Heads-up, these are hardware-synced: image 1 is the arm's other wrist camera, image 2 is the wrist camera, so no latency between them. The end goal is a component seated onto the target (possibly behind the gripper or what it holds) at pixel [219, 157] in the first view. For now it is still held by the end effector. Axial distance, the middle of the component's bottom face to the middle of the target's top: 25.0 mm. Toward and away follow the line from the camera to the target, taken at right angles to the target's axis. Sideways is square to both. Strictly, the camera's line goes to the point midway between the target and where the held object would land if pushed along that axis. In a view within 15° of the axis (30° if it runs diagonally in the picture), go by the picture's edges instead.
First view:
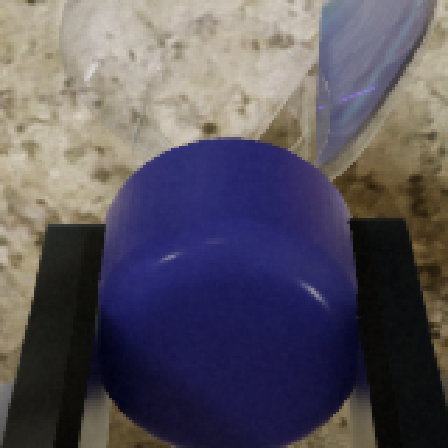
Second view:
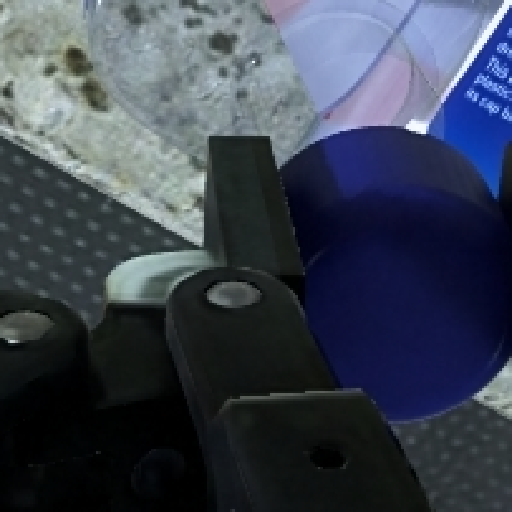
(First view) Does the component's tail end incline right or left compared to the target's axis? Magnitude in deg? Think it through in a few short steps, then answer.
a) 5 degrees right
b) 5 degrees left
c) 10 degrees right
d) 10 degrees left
Leading end at [228, 247]
20 mm back along its center line: [228, 363]
If it were straight, that would be at [211, 355]
The difference has a component of 17.7 px right
At about 9.37 px/mm, that's 17.7 / 9.37 = 1.9 mm
Its tail end leans asin(1.9 / 20) = 5° that way, so its leading end points left
So: a
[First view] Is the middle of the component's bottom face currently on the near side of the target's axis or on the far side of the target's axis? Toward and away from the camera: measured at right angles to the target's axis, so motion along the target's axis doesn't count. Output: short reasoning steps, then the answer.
The first view: leading end at [228, 247], target at [219, 157]
The second view: leading end at [372, 239], target at [356, 136]
Let g be the gap along the axis, d the offset away from the first view's camera, and s the offset to the right in the first view
s ≈ 3.3 mm
In the first view it looks 10.4 mm out along the axis: 0.5 g + 0.87 d - 0.02 s = 10.4
In the second view it looks 12.3 mm out along the axis: 0.5 g - 0.67 d - 0.55 s = 12.3
Solving: g = 25.1 mm, d = -2.4 mm
So: near side
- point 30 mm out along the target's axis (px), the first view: [194, 284]
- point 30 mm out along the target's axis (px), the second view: [413, 247]
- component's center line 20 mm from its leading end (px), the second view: [400, 325]
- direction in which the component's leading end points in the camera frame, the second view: [-0.03, -0.40, 0.91]
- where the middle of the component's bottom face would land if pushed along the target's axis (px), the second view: [329, 148]
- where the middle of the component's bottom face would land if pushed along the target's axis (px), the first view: [244, 146]
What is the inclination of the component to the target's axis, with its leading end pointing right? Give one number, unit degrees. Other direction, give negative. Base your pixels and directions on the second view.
3
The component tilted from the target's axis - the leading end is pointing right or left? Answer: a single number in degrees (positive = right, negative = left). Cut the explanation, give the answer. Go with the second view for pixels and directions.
3
